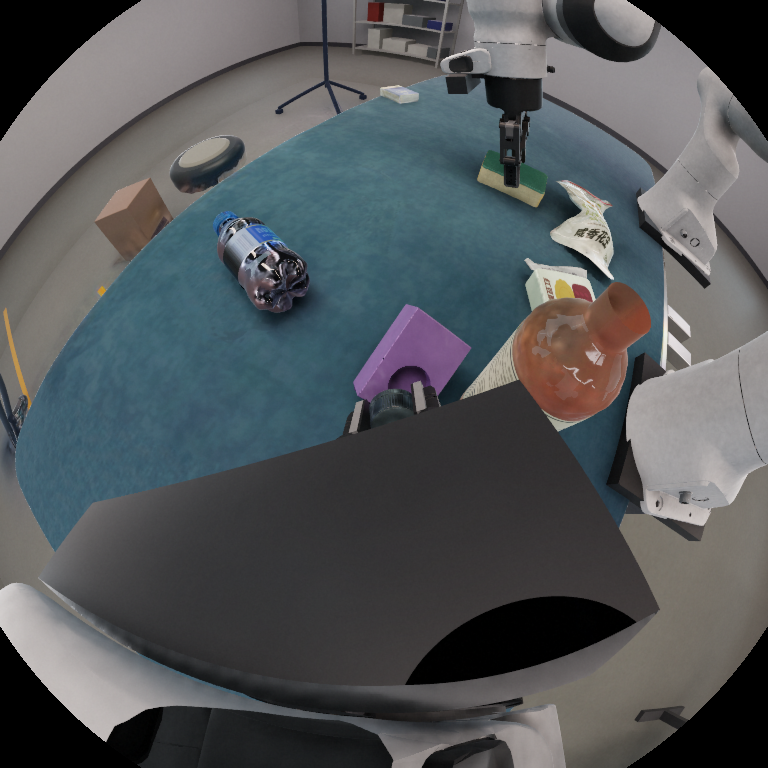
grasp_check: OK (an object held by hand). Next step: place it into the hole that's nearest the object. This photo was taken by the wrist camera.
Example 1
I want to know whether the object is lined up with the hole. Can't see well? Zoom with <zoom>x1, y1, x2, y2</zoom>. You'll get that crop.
<zoom>310, 310, 470, 470</zoom>
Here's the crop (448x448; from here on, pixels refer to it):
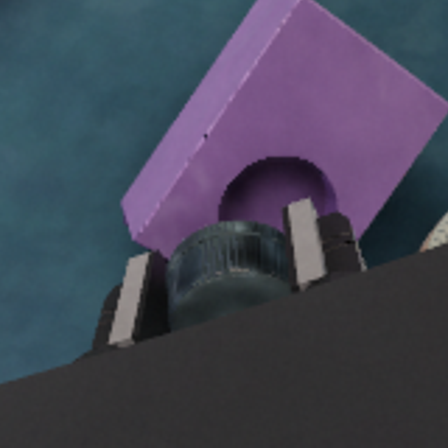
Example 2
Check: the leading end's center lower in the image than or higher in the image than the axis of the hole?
Lower
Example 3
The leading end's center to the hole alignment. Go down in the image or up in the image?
Up
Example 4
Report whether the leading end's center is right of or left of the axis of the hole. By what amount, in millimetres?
Left, 17 mm
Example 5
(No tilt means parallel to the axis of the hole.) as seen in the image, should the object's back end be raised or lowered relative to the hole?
it should be raised.
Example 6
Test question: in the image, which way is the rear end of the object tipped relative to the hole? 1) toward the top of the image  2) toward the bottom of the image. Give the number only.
2
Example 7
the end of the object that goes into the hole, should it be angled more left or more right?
left
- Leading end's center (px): [234, 271]
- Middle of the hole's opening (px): [278, 215]
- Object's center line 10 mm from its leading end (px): [238, 302]
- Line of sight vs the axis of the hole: 24°
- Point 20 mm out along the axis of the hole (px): [300, 242]
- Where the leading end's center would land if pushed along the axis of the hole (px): [213, 233]
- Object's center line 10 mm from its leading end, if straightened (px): [244, 288]
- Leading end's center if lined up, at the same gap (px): [307, 250]
